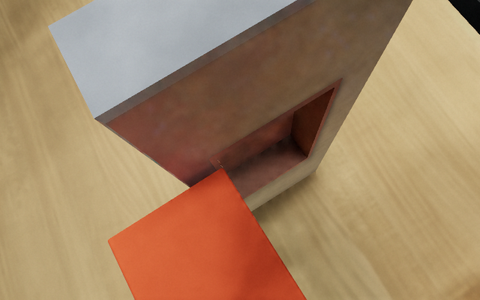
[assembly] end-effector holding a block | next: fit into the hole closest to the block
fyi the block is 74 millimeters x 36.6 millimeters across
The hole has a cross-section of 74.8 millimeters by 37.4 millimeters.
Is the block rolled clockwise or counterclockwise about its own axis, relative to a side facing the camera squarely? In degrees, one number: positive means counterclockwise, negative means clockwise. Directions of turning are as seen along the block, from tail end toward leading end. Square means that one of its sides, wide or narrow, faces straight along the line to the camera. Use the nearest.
8.2

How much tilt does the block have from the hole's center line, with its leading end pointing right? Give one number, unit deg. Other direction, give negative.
-0.8

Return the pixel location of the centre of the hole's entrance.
[275, 158]

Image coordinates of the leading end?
[196, 216]

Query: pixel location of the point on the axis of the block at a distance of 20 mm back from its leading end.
[223, 264]

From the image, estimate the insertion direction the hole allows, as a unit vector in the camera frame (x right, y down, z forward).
[-0.52, -0.81, 0.29]

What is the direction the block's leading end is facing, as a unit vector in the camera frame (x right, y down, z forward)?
[-0.53, -0.80, 0.30]

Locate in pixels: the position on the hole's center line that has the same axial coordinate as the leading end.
[278, 163]

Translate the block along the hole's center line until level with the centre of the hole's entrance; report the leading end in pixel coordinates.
[193, 211]
